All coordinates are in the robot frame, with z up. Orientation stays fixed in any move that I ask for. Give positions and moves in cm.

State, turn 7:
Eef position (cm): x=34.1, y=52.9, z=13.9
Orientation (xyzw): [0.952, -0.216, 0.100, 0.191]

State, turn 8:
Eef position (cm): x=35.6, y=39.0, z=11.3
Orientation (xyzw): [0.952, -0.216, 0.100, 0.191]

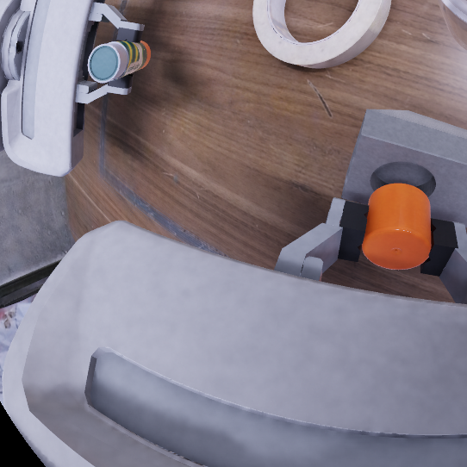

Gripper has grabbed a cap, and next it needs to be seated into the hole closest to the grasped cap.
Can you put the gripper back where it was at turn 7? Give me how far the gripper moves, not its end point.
x=-1.5, y=13.9, z=2.6

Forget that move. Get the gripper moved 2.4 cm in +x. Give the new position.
x=38.0, y=39.0, z=11.3
